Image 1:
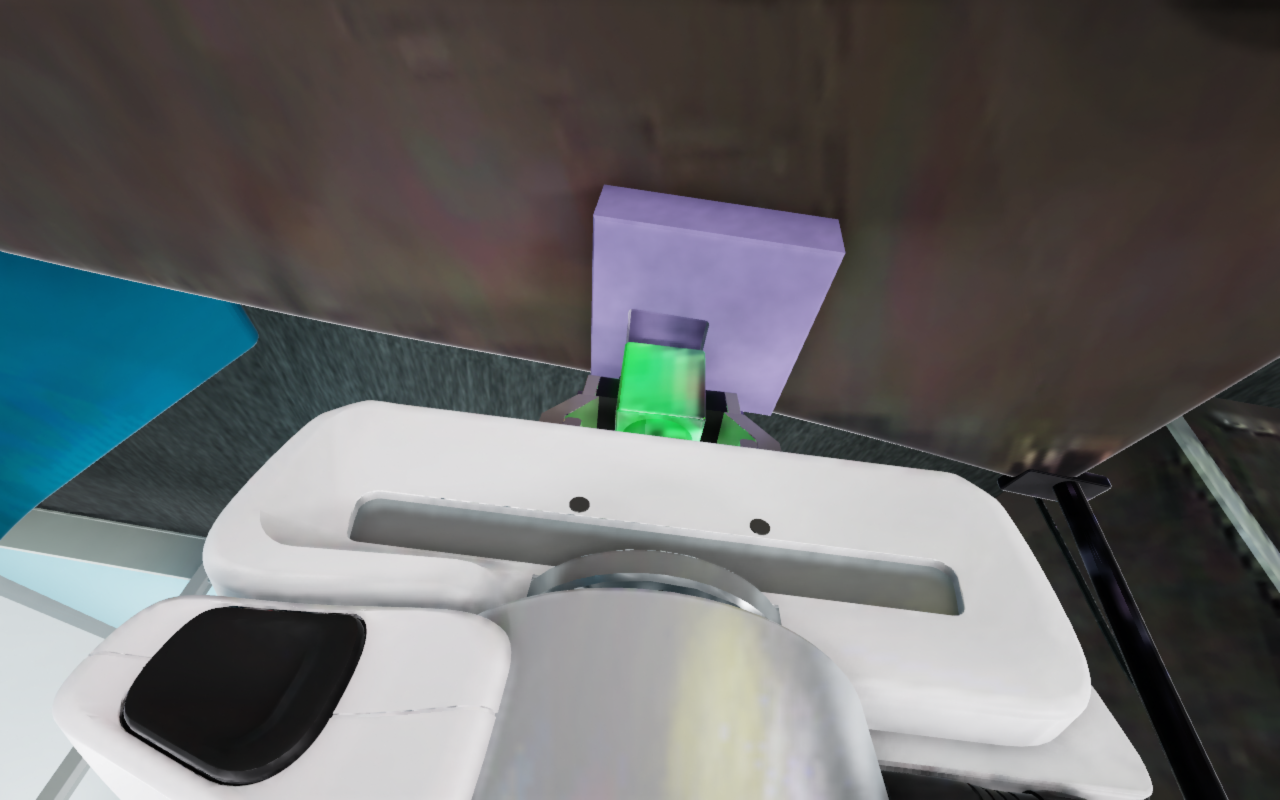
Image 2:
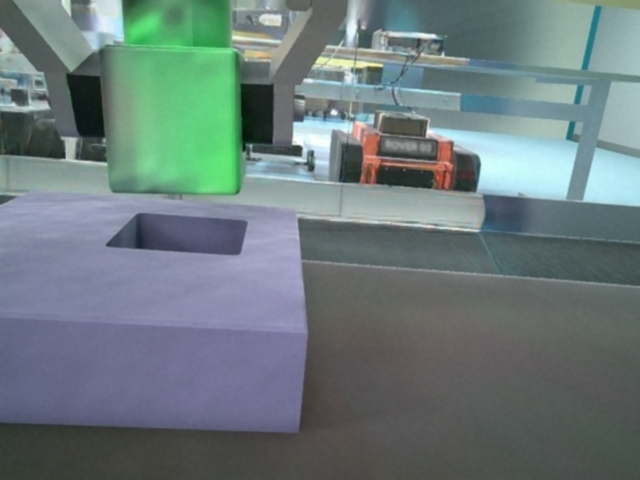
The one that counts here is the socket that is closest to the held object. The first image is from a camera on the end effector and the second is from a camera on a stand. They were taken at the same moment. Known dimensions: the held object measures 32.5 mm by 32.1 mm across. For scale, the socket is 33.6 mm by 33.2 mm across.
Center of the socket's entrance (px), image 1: (664, 344)

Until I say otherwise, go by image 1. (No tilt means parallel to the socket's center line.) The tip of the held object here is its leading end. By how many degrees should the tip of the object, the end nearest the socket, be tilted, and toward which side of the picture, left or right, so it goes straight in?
3° to the right

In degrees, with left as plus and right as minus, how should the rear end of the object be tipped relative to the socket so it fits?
+3°

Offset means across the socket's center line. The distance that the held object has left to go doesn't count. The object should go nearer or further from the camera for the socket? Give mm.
Nearer, 3 mm.
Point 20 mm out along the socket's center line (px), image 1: (659, 378)
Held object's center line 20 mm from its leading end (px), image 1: (659, 409)
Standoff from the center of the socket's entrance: 13 mm

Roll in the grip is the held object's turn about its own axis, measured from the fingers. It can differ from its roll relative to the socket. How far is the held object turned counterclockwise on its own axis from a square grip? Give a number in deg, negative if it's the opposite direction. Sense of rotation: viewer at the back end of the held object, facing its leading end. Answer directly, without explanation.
+1
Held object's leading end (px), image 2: (184, 183)
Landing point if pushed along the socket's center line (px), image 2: (184, 228)
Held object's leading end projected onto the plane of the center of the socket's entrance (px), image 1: (664, 350)
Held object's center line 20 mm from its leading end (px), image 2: (181, 108)
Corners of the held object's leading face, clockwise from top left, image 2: (107, 194), (139, 172), (246, 174), (240, 196)
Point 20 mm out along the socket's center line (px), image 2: (185, 159)

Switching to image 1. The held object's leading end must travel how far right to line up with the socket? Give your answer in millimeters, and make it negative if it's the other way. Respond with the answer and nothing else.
-1
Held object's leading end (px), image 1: (661, 371)
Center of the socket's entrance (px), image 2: (184, 232)
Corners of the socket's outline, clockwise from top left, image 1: (628, 308), (710, 320), (696, 376), (623, 365)
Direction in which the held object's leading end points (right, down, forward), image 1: [0.08, -0.78, 0.62]
